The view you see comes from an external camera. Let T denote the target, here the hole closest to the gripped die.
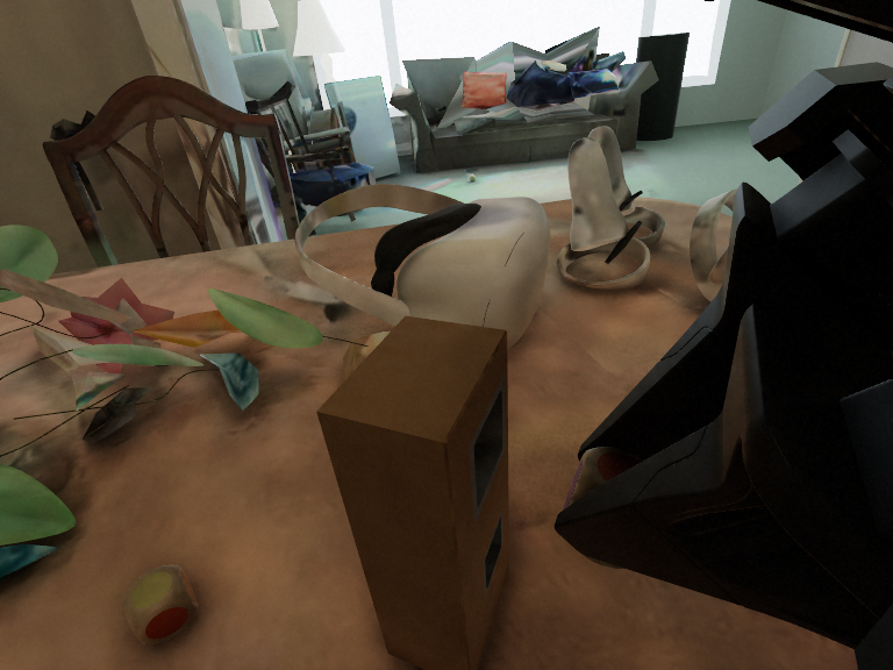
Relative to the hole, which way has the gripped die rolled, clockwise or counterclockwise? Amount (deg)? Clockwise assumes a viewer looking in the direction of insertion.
10 deg clockwise
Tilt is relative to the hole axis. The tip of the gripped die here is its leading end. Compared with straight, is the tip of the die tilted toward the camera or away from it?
The tip is tilted 7° toward the camera.
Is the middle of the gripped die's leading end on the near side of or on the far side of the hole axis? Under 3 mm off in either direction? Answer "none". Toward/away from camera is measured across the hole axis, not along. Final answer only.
near side
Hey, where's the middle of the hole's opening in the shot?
(489, 447)
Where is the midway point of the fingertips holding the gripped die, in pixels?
(580, 505)
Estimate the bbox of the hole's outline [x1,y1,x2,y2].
[473, 387, 502, 510]
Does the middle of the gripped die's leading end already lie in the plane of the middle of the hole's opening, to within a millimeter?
no
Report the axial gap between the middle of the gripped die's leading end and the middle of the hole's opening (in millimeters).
26.5
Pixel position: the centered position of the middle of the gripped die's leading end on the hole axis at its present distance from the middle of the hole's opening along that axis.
(578, 468)
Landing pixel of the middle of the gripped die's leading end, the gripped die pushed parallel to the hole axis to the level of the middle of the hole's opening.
(476, 462)
